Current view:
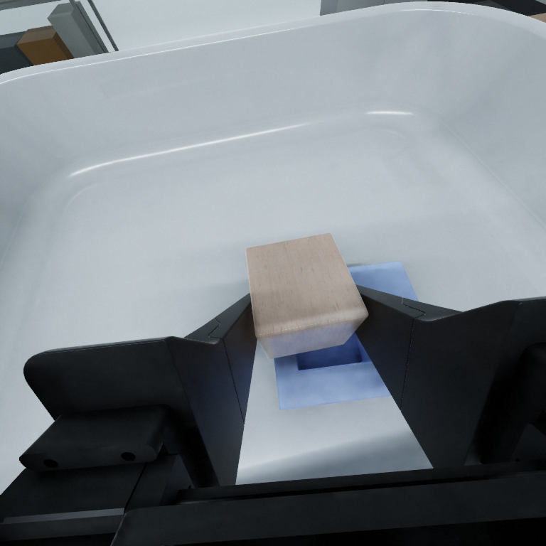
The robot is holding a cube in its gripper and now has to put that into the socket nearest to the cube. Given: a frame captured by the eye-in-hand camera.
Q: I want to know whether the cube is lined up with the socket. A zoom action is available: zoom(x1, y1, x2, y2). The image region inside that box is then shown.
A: zoom(160, 180, 420, 440)
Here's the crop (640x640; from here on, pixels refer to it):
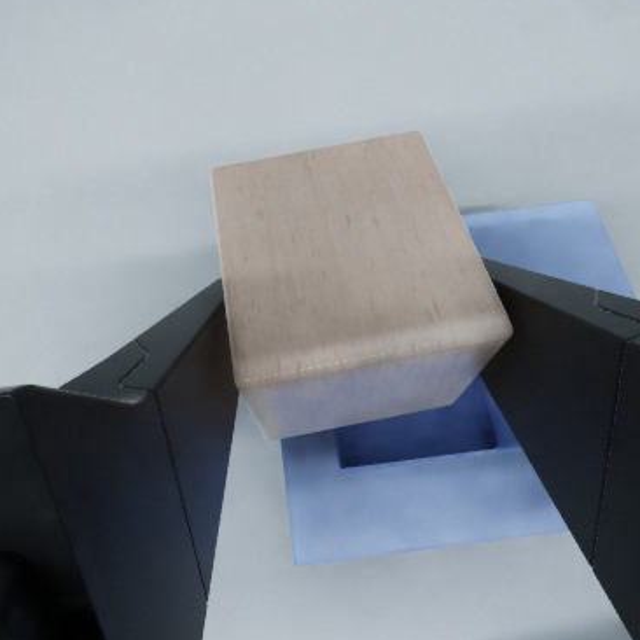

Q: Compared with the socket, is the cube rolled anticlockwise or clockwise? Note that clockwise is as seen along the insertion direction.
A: Anticlockwise

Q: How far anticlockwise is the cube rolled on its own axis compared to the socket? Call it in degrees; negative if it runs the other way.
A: 3.6

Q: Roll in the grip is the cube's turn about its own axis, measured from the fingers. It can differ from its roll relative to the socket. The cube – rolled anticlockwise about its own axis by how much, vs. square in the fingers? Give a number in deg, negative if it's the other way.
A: 5.1

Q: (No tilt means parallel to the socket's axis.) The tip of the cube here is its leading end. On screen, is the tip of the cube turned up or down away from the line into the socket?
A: down

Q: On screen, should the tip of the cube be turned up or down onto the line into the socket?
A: up

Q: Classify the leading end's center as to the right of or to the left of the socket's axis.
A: Left

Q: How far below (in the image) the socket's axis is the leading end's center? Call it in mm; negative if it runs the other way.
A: -4.8

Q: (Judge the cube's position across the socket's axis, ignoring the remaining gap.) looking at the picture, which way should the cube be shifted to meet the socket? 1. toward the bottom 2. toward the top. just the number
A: 1
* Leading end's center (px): (337, 331)
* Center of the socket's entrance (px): (415, 357)
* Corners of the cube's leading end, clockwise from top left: (240, 270), (395, 240), (455, 405), (265, 443)
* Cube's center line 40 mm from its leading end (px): (341, 252)
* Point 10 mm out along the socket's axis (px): (423, 351)
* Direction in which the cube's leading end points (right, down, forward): [0.08, 0.55, 0.83]
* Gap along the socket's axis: 12.4 mm
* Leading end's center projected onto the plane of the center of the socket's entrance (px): (334, 340)
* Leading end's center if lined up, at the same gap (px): (425, 349)
